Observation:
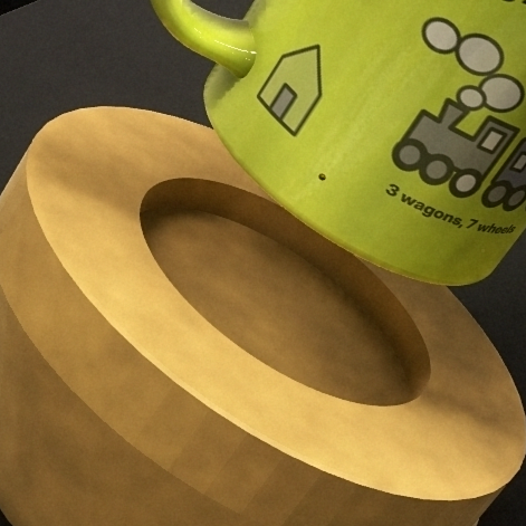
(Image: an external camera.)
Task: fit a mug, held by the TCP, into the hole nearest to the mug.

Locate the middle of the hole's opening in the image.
[288, 287]
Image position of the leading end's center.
[349, 176]
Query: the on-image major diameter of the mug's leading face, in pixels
341 px
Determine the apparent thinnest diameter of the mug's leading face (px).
124 px
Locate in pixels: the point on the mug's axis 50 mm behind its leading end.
[462, 9]
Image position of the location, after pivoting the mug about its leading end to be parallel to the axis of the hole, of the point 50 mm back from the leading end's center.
[464, 9]
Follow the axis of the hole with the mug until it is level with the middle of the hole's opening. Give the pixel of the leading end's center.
[279, 276]
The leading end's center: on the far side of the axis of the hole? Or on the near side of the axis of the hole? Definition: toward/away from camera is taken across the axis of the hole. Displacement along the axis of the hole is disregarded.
Far side
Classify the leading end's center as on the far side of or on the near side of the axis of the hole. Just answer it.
Far side
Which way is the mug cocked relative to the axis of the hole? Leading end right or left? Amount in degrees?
Right, 1 deg
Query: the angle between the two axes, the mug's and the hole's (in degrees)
1 deg
